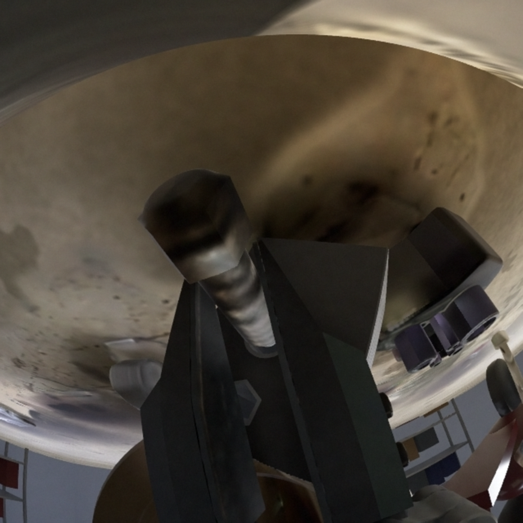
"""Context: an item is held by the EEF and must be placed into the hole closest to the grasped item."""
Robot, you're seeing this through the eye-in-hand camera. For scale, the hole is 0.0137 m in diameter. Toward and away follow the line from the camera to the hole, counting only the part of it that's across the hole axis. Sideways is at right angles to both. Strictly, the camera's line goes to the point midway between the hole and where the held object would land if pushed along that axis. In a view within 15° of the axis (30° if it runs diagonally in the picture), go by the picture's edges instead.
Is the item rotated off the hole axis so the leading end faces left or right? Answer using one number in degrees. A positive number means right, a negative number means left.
-1.5
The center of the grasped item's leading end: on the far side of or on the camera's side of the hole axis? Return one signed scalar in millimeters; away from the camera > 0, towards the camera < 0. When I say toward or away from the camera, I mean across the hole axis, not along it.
-2.7
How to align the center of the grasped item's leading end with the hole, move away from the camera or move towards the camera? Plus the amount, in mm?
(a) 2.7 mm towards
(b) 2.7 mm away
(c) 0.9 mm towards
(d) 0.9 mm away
b
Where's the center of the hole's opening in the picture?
[268, 334]
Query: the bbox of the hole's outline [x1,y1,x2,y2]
[247, 315, 289, 354]
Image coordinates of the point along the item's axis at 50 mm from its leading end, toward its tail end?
[185, 206]
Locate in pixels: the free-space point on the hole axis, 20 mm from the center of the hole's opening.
[243, 300]
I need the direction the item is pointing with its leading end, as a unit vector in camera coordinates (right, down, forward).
[0.31, 0.66, 0.69]
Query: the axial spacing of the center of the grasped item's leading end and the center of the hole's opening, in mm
1.6 mm
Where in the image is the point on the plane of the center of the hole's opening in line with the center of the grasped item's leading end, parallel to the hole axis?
[271, 340]
